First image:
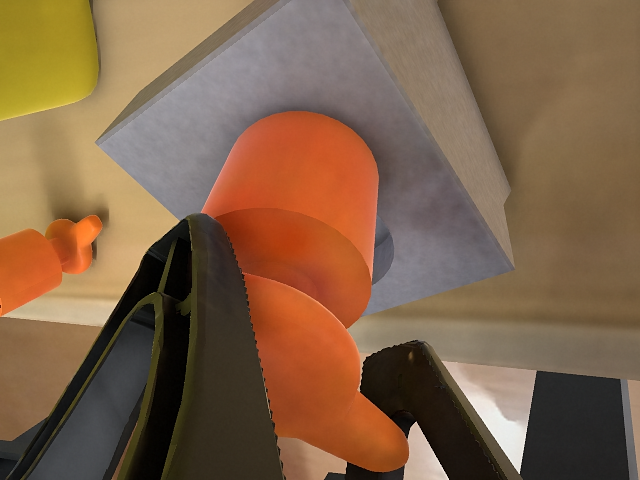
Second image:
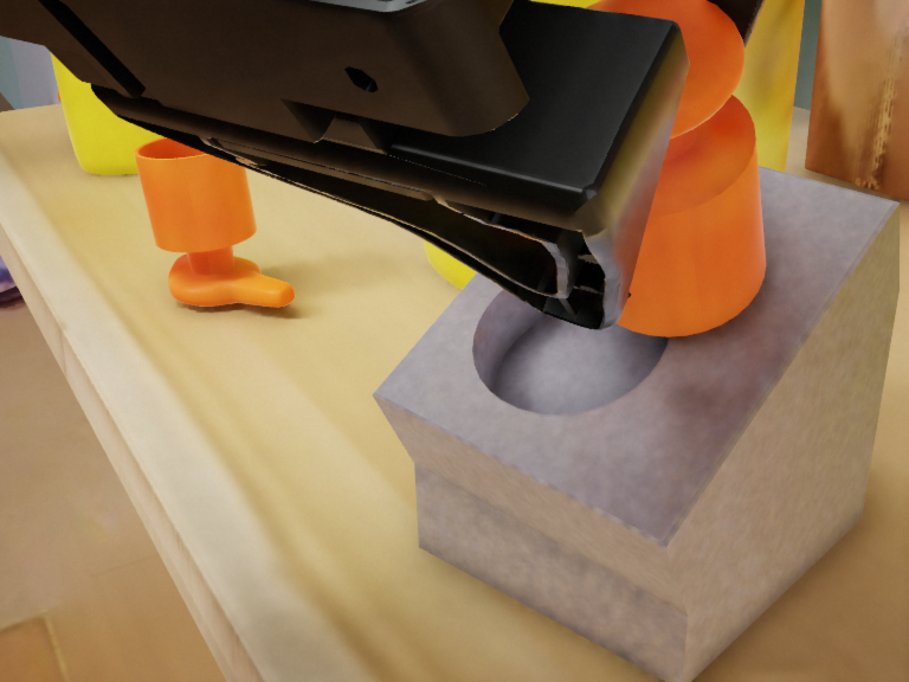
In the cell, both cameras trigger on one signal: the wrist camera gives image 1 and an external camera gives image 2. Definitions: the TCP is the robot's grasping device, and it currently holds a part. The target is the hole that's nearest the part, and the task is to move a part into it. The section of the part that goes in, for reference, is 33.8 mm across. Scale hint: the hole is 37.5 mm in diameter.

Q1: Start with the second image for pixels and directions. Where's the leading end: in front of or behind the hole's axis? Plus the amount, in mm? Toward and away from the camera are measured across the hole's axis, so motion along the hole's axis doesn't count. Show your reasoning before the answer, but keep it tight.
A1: The second image: leading end at (673, 264), hole at (568, 332)
The first image: leading end at (302, 181), hole at (319, 248)
Let g be the gap along the axis, d the offset away from the second image's camera, and s the offset to the right in the second image
s ≈ 21.8 mm
In the second image it looks 5.3 mm out along the axis: 0.66 g + 0.75 d - 0.06 s = 5.3
In the first image it looks -6.7 mm across the axis (right is positive): -1.0 d = -6.7
Solving: g = 2.4 mm, d = 6.7 mm
So: 6.7 mm behind
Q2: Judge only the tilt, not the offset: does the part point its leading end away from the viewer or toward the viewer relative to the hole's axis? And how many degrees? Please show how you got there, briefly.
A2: Leading end at (673, 264)
20 mm back along its center line: (665, 189)
If it were straight, that would be at (655, 187)
The difference has a component of 4.7 px toward the viewer
At about 4.01 px/mm, that's 4.7 / 4.01 = 1.2 mm
Its tail end leans asin(1.2 / 20) = 3° that way, so its leading end points away from the viewer
So: 3° away
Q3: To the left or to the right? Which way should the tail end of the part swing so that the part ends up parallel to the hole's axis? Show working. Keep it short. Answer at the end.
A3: Leading end at (673, 264)
20 mm back along its center line: (665, 189)
If it were straight, that would be at (655, 187)
The difference has a component of 8.9 px to the right
At about 5.97 px/mm, that's 8.9 / 5.97 = 1.5 mm
Its tail end leans asin(1.5 / 20) = 4° that way, so its leading end points to the left
So: Left
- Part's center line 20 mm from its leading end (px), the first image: (290, 241)
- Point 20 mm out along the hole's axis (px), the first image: (306, 311)
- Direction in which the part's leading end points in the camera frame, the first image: [0.08, -0.64, 0.76]
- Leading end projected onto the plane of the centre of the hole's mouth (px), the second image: (674, 273)
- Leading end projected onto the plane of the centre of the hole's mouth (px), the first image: (304, 175)
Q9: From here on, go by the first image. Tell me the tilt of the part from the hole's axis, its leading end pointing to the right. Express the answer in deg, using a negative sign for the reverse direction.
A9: -3
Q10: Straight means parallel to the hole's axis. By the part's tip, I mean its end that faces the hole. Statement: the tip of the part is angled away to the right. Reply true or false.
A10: false
